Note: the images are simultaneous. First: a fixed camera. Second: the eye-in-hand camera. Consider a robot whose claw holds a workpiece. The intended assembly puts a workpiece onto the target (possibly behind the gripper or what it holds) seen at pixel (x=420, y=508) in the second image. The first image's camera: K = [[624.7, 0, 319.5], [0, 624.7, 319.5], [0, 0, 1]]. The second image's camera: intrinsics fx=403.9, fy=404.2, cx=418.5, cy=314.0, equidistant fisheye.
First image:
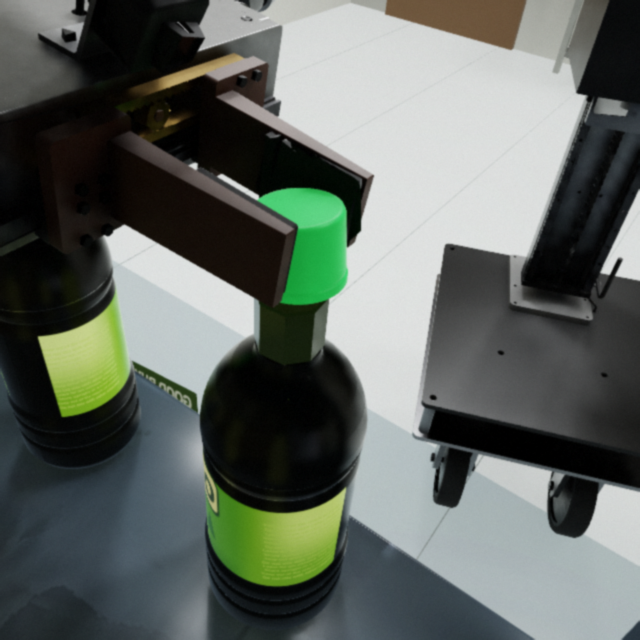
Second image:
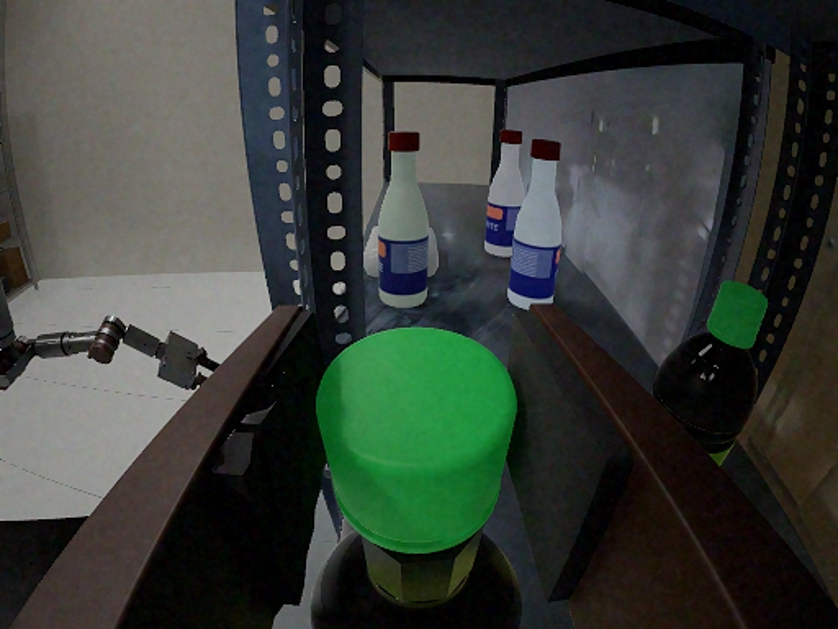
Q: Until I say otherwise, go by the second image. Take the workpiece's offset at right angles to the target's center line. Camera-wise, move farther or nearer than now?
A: Nearer
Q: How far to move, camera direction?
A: 2 mm toward the camera.
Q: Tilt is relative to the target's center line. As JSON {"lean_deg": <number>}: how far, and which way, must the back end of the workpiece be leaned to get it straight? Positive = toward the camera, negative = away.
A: {"lean_deg": -7}
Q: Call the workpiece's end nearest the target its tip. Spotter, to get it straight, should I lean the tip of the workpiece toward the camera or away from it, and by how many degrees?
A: Toward the camera, 7°
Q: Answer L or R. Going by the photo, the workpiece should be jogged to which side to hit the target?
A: R
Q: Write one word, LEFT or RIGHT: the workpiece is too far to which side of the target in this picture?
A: LEFT
